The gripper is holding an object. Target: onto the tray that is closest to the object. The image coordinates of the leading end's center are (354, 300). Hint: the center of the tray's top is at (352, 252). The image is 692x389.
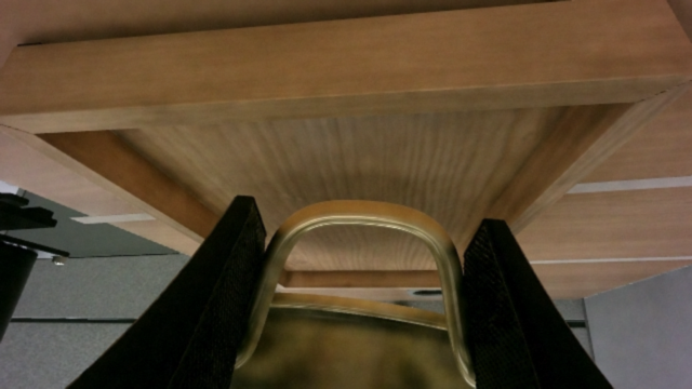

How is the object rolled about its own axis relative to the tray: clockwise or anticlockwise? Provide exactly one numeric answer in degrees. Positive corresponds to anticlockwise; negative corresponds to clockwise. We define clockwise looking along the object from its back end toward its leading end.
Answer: -7.5

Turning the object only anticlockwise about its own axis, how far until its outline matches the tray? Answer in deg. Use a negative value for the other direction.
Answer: 7.5

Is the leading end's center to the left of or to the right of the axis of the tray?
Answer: right

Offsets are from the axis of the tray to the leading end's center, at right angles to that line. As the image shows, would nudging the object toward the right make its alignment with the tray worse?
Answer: Yes

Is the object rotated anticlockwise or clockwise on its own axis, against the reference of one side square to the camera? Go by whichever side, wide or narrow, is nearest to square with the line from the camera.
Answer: clockwise

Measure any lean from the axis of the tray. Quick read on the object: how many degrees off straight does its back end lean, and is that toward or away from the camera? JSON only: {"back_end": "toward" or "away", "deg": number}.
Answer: {"back_end": "toward", "deg": 9.7}

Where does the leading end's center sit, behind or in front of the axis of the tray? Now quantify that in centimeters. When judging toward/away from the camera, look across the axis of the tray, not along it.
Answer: Hard to tell from this view: somewhere between 0.40 cm in front and 0.70 cm behind. A closer look or another angle would help.
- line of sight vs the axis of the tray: 75.4°
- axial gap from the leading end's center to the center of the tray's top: 2.57 cm
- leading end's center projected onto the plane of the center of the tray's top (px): (354, 253)
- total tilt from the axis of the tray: 11.0°
